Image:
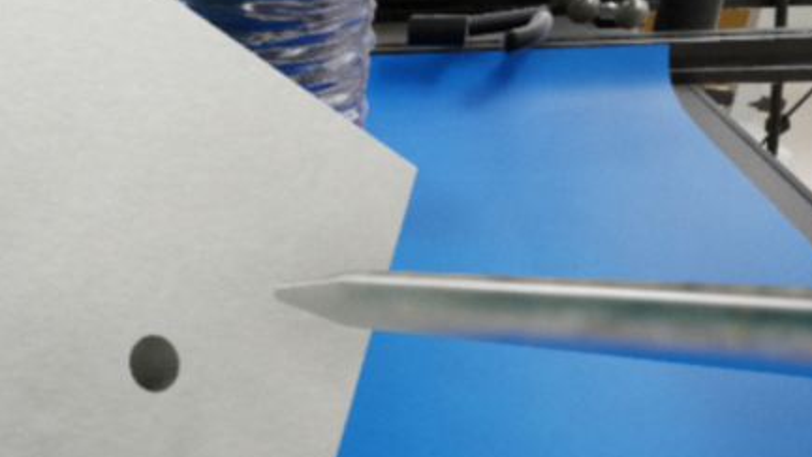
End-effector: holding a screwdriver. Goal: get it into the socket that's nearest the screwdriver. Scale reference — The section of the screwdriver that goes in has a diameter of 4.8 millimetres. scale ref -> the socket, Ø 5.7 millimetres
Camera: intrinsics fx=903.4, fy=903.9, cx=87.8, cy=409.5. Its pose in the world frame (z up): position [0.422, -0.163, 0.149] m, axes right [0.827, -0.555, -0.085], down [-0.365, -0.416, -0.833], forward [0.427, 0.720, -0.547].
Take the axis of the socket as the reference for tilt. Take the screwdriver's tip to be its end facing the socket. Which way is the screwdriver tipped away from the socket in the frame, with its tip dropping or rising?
rising

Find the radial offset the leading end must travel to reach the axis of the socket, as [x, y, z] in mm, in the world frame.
[-8.9, -1.3, -2.4]

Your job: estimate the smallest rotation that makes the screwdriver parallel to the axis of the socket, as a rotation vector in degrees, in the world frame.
[-12, 0, 0]

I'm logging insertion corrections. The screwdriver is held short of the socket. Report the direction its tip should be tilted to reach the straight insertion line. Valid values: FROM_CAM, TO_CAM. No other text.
FROM_CAM

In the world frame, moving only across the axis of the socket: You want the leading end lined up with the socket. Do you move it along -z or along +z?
-z

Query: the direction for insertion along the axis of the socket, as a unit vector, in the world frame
[0.00, 0.88, -0.48]

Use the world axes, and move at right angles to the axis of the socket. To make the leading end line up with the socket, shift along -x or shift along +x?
-x

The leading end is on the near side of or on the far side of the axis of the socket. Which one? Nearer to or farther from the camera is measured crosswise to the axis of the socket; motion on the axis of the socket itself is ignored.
Far side

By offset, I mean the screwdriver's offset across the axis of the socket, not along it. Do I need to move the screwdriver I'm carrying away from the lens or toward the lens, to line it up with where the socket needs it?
I need to move it toward the lens.
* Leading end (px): (280, 293)
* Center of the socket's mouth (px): (154, 363)
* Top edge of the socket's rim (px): (149, 335)
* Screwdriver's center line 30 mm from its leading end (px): (605, 316)
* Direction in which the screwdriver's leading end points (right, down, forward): [-0.51, -0.16, 0.85]
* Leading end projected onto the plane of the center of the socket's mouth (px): (215, 308)
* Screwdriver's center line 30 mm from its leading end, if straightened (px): (588, 218)
